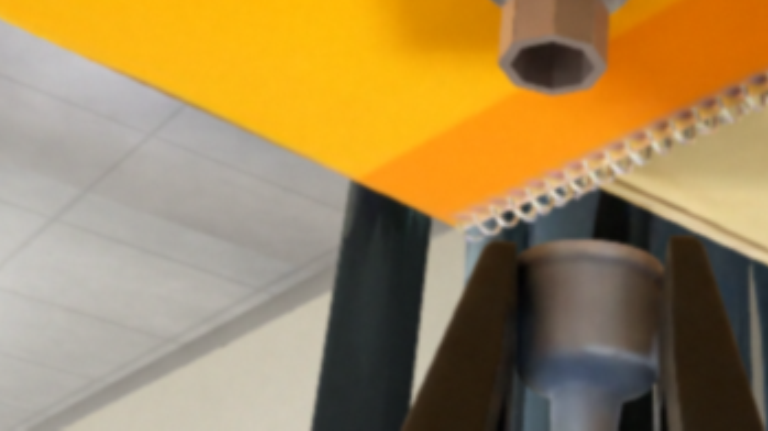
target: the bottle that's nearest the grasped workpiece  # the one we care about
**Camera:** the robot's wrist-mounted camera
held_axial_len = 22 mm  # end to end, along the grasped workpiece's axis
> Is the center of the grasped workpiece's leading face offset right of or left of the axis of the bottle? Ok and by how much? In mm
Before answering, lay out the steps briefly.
Leading end at (588, 269), bottle at (552, 66)
Gap along the axis ≈ 22.2 mm
Pushed straight on, it lands at (593, 103)
Its miss has a component of 43.0 px right
Scale that way ≈ 8.34 px/mm
Offset = 43.0 / 8.34 = 5.2 mm
Answer: 5.2 mm right

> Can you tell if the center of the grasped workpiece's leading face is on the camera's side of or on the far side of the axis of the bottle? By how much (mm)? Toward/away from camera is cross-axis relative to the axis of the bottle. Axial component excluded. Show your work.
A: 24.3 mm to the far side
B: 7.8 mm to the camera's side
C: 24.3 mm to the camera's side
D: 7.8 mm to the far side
Leading end at (588, 269), bottle at (552, 66)
Gap along the axis ≈ 22.2 mm
Pushed straight on, it lands at (593, 103)
Its miss has a component of 35.5 px away from the camera
Scale that way ≈ 4.57 px/mm
Offset = 35.5 / 4.57 = 7.8 mm
Answer: D
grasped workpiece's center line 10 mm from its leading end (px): (585, 354)
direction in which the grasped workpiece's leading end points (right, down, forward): [0.08, -0.85, 0.52]
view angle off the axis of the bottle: 56°
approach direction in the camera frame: [0.08, -0.85, 0.52]
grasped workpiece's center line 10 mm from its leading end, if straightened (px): (585, 354)
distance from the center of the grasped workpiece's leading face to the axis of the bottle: 9.3 mm
